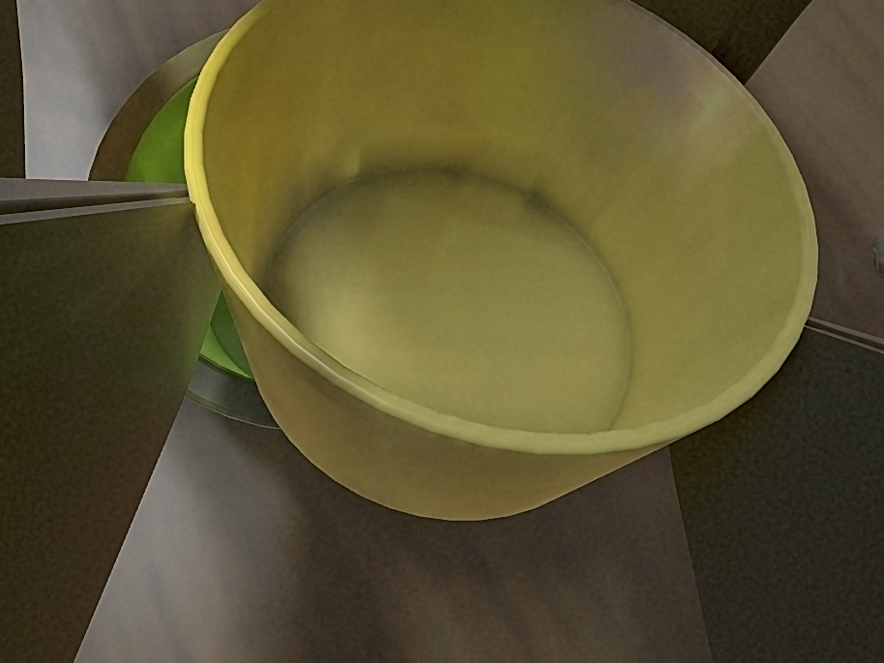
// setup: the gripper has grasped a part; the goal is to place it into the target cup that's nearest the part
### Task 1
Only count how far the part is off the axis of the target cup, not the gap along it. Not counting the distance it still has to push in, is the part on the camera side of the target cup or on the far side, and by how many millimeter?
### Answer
On the camera side, 15 mm.
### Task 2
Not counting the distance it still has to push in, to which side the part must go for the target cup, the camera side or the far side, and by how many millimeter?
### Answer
To the far side, 15 mm.
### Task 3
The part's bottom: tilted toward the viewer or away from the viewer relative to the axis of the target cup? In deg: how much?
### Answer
14 degrees toward
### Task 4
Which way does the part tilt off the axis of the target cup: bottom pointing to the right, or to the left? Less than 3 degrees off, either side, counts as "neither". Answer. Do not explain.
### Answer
neither
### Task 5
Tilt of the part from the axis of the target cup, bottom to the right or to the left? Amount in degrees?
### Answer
1 degree left
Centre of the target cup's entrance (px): (323, 197)
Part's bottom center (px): (449, 318)
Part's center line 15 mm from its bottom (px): (481, 236)
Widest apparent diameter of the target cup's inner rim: 385 px
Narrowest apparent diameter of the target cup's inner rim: 346 px
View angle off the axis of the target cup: 25 degrees
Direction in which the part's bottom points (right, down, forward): [-0.20, 0.62, 0.76]
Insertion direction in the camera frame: [-0.16, 0.42, 0.89]
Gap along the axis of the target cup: 10 mm
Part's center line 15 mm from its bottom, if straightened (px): (474, 271)
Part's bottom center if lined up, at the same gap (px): (324, 161)
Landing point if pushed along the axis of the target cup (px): (436, 342)
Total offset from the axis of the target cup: 23 mm
